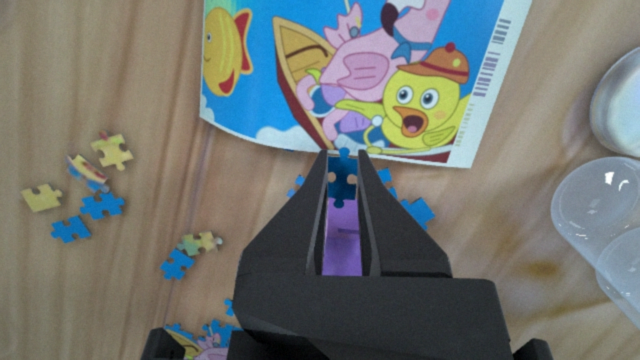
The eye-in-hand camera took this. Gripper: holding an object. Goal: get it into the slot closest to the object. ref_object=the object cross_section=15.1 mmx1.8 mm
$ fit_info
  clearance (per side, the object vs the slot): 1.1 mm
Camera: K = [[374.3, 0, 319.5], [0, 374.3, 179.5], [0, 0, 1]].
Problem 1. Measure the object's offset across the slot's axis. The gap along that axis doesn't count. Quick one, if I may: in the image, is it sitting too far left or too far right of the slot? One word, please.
left

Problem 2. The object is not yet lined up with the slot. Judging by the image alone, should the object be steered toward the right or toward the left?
Toward the right

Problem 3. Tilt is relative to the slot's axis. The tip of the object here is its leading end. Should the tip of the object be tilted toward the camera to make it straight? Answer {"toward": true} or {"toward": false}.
{"toward": false}

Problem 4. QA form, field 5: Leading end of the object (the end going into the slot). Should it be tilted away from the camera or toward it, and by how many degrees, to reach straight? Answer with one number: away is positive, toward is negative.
8°
